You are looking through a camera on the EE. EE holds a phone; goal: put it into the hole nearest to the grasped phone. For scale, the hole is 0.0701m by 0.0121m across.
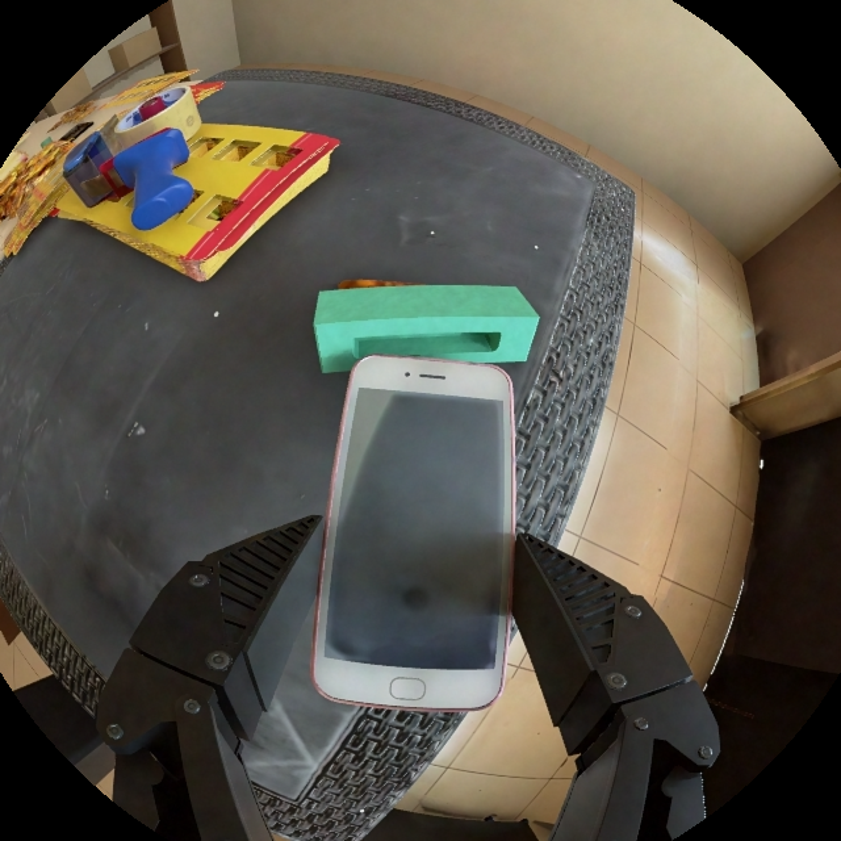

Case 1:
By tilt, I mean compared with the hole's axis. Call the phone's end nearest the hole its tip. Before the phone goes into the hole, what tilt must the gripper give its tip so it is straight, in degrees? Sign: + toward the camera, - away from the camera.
-13°

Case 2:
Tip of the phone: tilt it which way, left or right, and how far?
17° to the left

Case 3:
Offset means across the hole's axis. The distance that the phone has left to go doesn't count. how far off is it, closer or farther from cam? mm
farther, 2.3 mm

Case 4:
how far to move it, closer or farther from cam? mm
closer, 2.3 mm

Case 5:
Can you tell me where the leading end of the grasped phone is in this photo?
(433, 363)

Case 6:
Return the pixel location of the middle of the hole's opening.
(428, 344)

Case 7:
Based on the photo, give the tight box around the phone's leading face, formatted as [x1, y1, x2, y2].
[366, 350, 500, 376]

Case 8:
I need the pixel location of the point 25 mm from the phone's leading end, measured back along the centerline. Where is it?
(429, 414)

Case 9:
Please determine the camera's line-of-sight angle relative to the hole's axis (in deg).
38

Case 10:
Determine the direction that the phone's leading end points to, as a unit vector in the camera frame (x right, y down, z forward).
[0.08, -0.91, 0.40]

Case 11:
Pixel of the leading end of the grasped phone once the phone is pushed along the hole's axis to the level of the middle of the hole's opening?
(428, 348)

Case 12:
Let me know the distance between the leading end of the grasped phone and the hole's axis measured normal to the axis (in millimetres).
2.3

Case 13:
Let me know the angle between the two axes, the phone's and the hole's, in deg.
21
